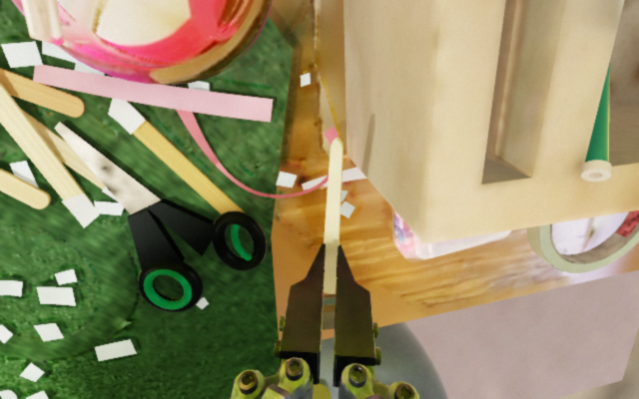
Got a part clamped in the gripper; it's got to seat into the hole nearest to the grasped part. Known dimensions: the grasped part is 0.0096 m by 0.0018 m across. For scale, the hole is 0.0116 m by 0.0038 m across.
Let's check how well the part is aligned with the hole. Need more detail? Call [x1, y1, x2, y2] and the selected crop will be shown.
[270, 230, 370, 330]
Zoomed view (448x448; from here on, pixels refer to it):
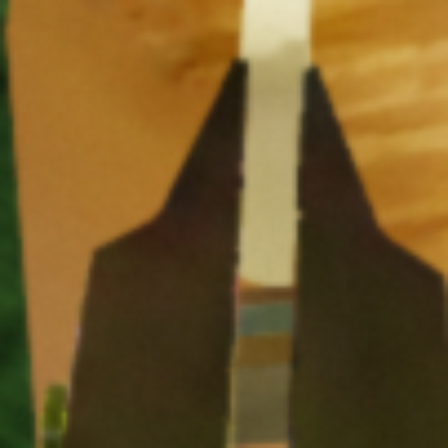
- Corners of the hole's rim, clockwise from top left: (215, 309), (300, 302), (303, 330), (218, 337)
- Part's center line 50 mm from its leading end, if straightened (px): (283, 84)
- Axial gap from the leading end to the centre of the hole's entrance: 8 mm
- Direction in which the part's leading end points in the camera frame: [-0.01, 0.67, 0.74]
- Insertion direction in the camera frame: [-0.02, 0.63, 0.78]
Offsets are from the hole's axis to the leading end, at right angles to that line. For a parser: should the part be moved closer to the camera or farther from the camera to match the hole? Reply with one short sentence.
It should be moved closer to the camera.
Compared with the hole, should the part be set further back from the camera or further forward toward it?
Further forward
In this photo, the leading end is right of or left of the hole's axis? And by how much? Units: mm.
0 mm
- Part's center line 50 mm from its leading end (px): (274, 61)
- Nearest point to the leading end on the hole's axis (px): (262, 297)
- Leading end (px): (261, 279)
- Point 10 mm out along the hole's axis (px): (262, 289)
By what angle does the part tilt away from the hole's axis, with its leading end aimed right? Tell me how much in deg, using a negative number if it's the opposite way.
1
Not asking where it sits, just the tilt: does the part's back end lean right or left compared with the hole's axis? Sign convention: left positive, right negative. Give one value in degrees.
1
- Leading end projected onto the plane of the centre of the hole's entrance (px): (259, 302)
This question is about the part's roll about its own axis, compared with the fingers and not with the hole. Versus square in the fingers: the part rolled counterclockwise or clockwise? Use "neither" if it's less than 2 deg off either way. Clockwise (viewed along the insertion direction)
Clockwise
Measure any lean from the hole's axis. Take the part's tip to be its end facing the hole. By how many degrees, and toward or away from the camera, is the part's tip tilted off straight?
3 degrees, toward the camera.
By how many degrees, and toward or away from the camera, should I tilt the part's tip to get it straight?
3 degrees, away from the camera.
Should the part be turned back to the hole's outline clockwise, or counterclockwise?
counterclockwise
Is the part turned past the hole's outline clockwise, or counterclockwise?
clockwise
